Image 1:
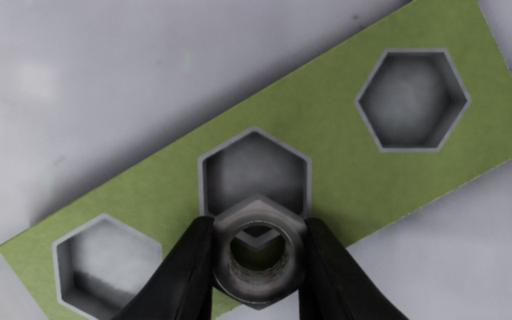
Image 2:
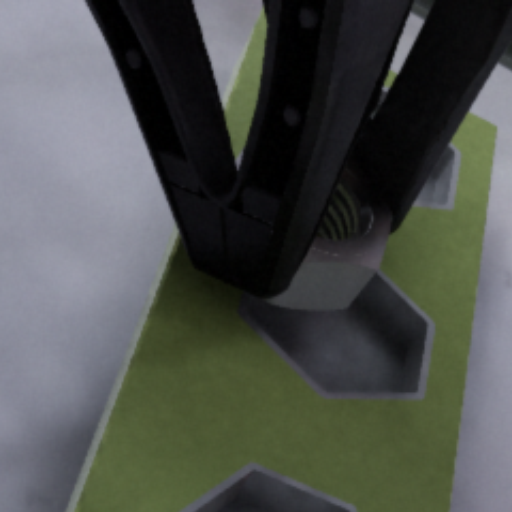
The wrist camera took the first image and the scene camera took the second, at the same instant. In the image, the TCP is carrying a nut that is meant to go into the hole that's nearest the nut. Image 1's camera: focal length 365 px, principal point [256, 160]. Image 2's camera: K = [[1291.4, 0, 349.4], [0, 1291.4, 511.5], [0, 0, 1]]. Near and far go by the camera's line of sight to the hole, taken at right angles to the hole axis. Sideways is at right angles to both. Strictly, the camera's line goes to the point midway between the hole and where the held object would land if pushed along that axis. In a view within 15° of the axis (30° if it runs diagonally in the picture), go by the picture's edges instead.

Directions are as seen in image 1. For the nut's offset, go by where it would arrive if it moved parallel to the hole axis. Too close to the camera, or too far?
Too far.

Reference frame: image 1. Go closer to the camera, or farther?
Closer.

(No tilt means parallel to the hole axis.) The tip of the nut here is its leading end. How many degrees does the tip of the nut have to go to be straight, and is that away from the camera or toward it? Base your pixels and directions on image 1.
5°, toward the camera

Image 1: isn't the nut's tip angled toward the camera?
no

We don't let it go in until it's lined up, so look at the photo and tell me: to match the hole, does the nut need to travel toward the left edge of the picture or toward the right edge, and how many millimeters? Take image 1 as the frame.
Toward the left edge, 0.7 mm

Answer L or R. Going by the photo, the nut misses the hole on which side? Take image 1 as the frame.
R

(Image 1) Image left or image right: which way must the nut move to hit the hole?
Image left
